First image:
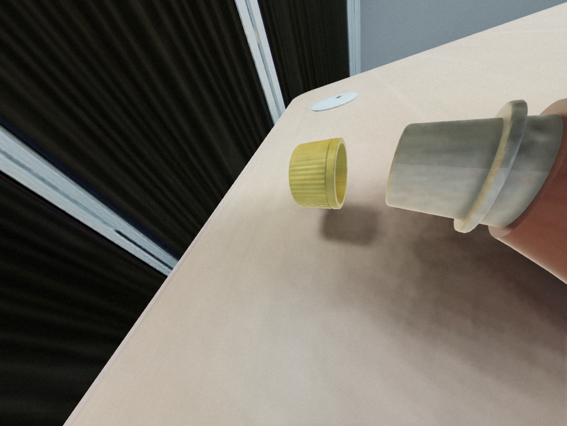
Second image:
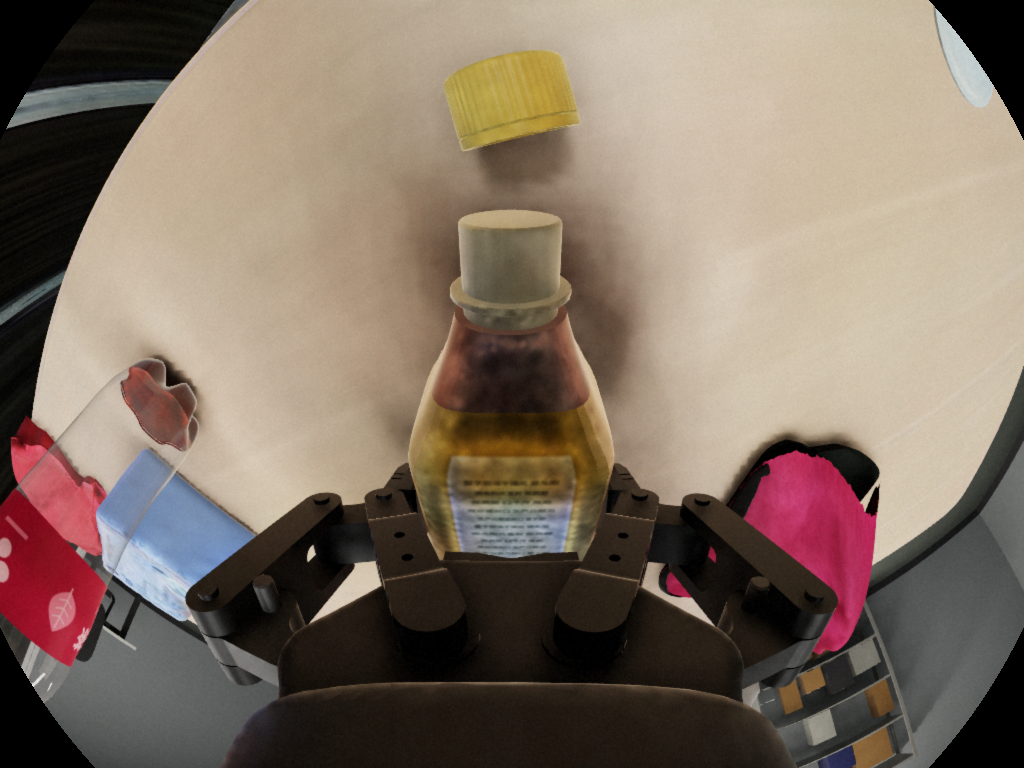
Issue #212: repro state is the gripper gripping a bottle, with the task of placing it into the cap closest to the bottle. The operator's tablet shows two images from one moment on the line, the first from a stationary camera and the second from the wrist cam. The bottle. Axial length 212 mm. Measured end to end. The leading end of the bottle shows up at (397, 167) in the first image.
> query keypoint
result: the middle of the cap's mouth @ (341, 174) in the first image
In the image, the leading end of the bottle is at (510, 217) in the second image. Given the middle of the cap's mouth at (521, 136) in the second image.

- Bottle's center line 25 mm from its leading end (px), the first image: (520, 176)
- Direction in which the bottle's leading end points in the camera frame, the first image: [-0.75, -0.25, 0.61]
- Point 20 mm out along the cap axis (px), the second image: (540, 208)
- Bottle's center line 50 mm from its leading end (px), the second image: (511, 384)
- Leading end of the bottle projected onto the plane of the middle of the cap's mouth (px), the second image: (489, 143)
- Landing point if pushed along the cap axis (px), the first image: (336, 171)
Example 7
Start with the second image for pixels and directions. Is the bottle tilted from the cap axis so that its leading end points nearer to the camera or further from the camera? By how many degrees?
Nearer, 1.0°
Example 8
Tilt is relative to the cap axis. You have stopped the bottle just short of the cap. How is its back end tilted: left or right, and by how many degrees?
Left, 14.3°
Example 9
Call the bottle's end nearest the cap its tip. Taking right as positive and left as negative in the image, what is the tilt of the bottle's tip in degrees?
14.3°
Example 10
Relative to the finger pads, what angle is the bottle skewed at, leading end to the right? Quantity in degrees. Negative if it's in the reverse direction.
-0.2
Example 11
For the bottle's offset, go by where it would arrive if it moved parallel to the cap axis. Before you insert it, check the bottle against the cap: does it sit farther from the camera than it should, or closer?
Closer
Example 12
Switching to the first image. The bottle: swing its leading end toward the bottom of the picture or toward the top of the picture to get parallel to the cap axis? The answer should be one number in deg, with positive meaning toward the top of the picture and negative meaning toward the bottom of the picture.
-8.3
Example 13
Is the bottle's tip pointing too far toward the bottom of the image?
No
